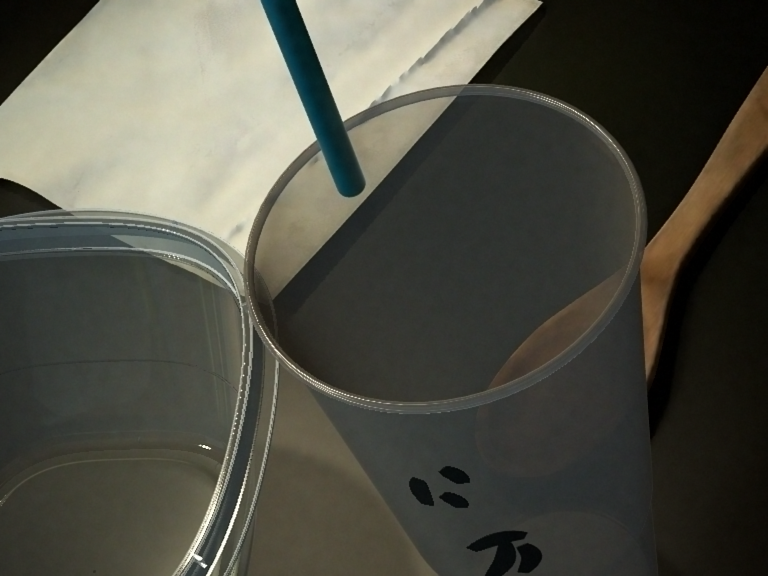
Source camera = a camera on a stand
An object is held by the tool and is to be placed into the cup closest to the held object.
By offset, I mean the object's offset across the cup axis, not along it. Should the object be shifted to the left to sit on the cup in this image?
No

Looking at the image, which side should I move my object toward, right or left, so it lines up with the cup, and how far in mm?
Right, 15 mm

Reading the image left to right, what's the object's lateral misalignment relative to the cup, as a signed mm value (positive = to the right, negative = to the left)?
-15 mm

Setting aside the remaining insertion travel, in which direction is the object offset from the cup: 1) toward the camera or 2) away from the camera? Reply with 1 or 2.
2

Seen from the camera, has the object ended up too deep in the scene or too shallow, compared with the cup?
Too deep
